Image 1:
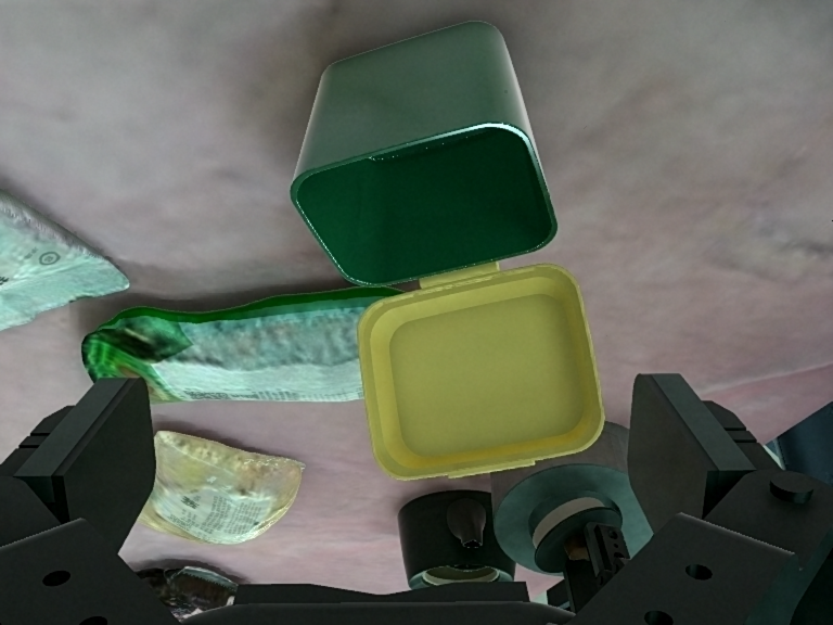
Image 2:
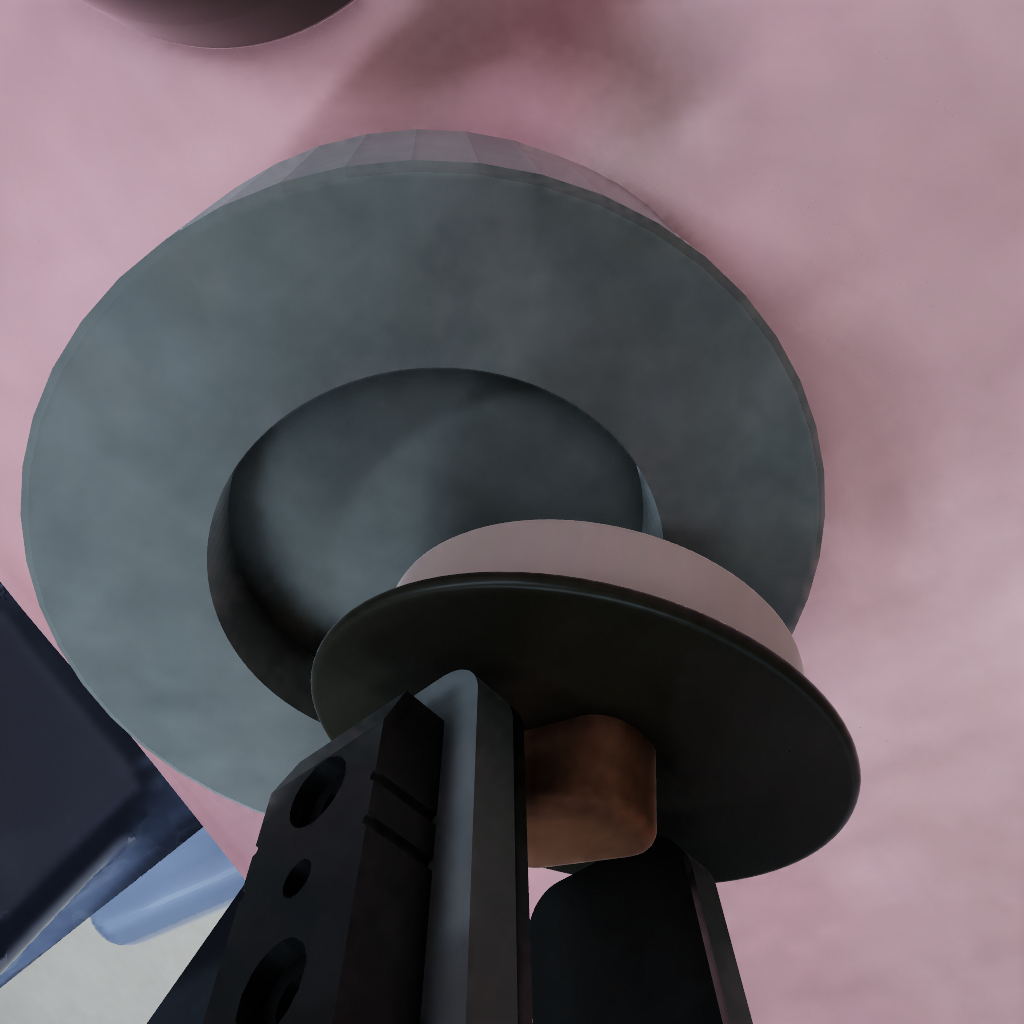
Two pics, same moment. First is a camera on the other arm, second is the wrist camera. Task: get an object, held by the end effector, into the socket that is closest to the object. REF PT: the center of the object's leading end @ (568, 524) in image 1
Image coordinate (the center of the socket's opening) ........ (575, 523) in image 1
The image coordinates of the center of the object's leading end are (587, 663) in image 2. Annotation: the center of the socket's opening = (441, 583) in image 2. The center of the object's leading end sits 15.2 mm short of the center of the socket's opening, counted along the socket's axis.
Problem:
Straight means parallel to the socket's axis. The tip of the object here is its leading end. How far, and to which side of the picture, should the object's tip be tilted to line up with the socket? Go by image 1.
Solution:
20° to the right

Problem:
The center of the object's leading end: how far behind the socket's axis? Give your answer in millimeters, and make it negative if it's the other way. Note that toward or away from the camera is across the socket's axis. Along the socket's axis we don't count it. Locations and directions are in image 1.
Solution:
-17

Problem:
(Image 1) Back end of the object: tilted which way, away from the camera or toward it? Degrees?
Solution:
Away from the camera, 12°

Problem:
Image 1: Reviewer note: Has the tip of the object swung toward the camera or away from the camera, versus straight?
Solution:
The tip has swung 12° toward the camera.
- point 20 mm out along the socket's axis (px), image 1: (579, 547)
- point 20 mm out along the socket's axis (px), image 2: (443, 683)
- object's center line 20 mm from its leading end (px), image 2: (556, 818)
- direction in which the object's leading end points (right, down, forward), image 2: [0.23, -0.69, 0.69]
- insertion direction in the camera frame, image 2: [-0.08, -0.50, 0.86]
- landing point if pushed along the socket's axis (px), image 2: (569, 591)
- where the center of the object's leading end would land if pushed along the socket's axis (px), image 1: (565, 506)

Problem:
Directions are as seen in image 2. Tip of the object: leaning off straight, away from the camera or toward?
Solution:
Toward

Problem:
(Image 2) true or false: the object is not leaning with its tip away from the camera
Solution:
true
